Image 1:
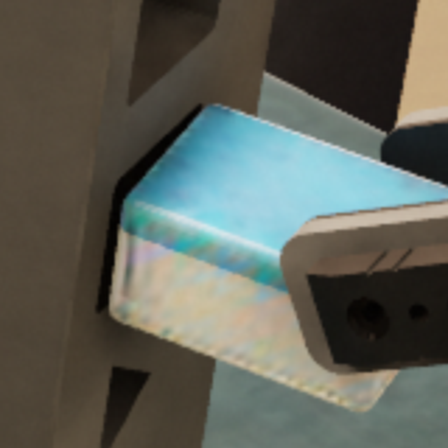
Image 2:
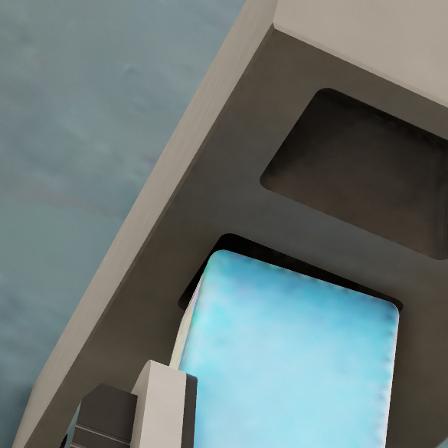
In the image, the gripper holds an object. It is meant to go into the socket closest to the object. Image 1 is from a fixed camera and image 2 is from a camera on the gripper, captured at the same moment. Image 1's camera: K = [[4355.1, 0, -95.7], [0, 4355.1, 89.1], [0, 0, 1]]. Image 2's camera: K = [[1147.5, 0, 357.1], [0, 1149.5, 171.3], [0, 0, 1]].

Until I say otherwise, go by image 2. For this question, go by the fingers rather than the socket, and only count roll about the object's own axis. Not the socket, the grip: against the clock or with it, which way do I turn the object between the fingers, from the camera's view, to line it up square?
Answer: with
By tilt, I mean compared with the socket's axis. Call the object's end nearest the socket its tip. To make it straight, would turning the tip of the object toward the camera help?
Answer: No
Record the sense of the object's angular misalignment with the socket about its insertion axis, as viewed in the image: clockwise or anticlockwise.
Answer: anticlockwise
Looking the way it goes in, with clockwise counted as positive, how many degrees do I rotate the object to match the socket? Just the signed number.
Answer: +6
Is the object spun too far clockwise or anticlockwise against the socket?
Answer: anticlockwise
